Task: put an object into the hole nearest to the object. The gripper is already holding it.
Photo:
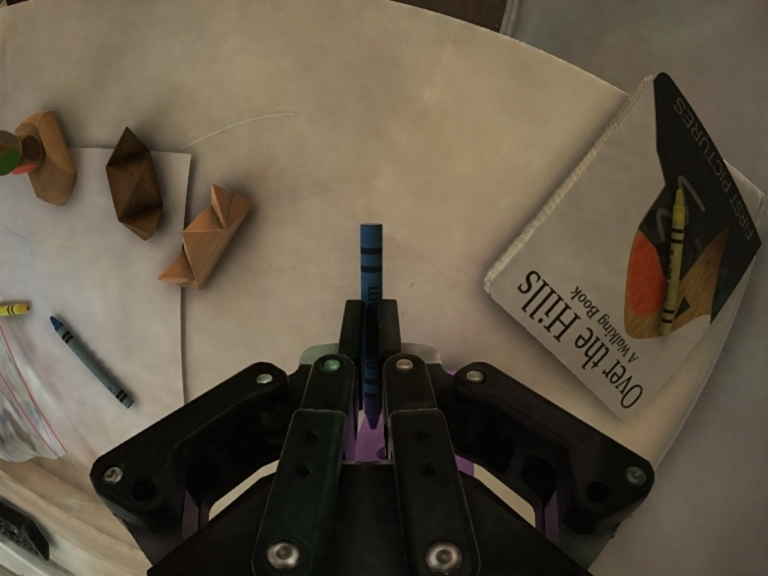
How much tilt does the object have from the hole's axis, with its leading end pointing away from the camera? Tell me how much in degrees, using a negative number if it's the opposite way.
-1
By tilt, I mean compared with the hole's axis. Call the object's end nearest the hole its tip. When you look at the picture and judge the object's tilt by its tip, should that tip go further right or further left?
The tip should go further right.
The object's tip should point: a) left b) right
b
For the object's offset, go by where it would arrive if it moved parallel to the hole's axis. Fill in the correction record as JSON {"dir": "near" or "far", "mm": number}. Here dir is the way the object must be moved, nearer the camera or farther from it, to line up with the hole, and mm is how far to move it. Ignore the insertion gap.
{"dir": "near", "mm": 8}
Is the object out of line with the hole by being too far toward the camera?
No
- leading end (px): (373, 428)
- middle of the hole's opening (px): (386, 453)
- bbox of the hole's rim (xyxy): [376, 446, 397, 460]
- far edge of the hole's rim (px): (385, 446)
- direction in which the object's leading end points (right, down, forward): [0.00, 0.97, 0.26]
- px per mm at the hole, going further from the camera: 1.5
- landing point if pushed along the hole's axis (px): (375, 443)
